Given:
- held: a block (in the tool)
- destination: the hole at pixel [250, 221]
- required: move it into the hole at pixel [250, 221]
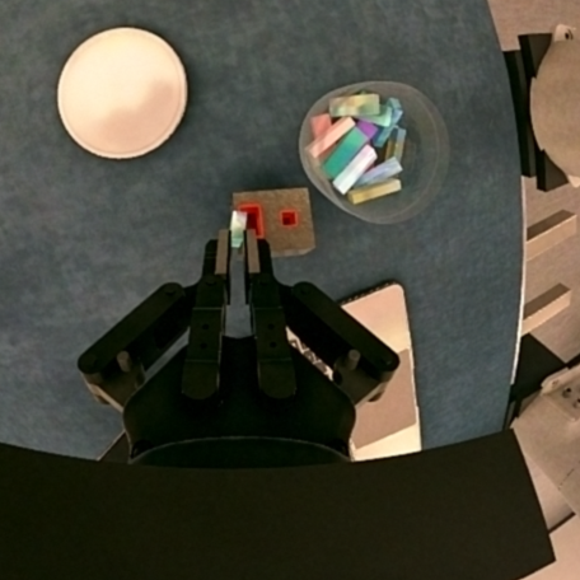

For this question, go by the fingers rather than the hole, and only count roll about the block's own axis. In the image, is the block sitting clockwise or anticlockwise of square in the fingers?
clockwise
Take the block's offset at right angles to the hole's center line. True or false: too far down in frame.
True
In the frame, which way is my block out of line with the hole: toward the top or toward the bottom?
bottom
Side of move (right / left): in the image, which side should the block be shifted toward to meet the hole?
Right
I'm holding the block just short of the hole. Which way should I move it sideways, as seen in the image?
Right.
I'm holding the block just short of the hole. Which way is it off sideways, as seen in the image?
Left.
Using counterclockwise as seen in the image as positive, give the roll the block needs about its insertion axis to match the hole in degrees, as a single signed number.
12.2
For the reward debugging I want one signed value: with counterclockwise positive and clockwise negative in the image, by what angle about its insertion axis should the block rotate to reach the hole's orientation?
12.2°
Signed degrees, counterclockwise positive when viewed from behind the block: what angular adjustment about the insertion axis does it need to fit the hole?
+12.2
